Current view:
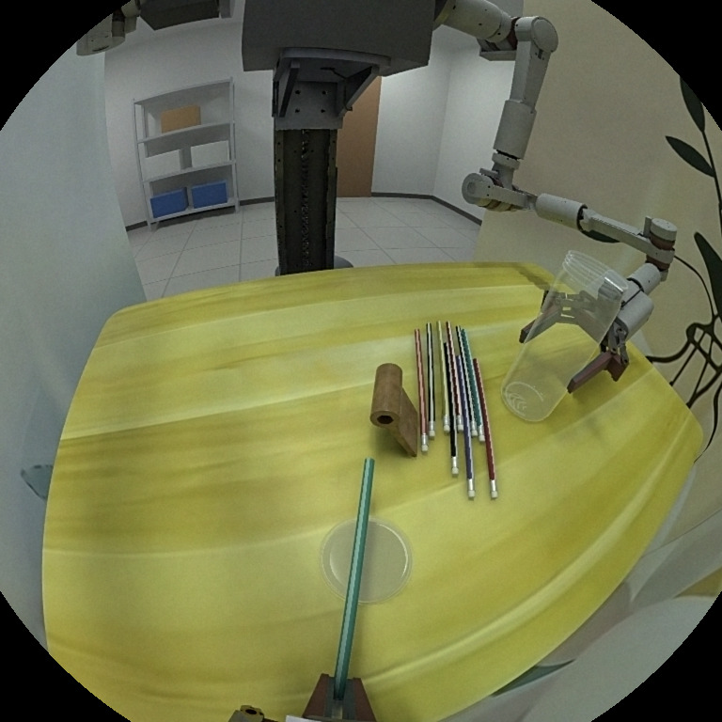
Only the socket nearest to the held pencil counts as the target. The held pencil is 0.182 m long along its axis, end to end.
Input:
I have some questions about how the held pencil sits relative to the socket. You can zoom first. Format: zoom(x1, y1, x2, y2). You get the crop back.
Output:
zoom(320, 400, 450, 530)
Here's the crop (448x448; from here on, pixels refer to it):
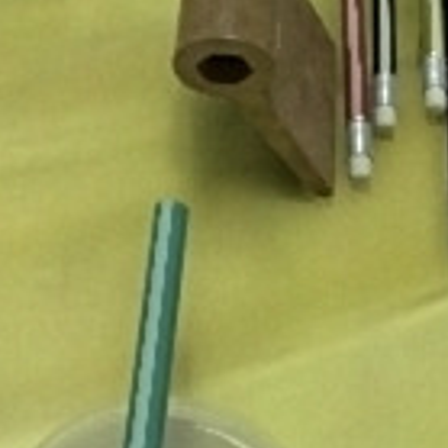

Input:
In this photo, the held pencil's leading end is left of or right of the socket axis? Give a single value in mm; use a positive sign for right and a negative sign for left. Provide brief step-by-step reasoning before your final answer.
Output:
Leading end at x=171, y=208, socket at x=224, y=69
Gap along the axis ≈ 31.9 mm
Pushed straight in, it lands at x=187, y=86
Its miss has a component of 35.0 px left
Scale that way ≈ 4.42 px/mm
Offset = 35.0 / 4.42 = 7.9 mm
So: -7.9

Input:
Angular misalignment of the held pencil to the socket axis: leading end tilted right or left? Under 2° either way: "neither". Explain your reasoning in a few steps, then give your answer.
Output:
Leading end at x=171, y=208
50 mm back along its center line: x=145, y=430
If it were straight, that would be at x=141, y=433
The difference has a component of 3.8 px right
At about 5.36 px/mm, that's 3.8 / 5.36 = 0.7 mm
Its back end leans asin(0.7 / 50) = 1° that way, so its leading end points left
So: neither

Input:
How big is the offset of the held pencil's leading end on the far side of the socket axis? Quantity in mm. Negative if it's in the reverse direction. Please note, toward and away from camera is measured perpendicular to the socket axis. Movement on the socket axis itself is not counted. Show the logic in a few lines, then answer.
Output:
Leading end at x=171, y=208, socket at x=224, y=69
Gap along the axis ≈ 31.9 mm
Pushed straight in, it lands at x=187, y=86
Its miss has a component of 20.9 px away from the camera
Scale that way ≈ 2.51 px/mm
Offset = 20.9 / 2.51 = 8.3 mm
So: 8.3

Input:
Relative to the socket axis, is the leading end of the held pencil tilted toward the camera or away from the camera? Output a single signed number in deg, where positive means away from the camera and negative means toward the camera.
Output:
3

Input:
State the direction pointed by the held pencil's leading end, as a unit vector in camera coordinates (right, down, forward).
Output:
[0.11, -0.64, 0.76]

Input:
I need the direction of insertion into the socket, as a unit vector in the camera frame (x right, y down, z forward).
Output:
[0.13, -0.68, 0.72]

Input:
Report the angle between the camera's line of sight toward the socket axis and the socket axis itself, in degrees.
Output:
55°

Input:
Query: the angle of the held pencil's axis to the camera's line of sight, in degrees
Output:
60°
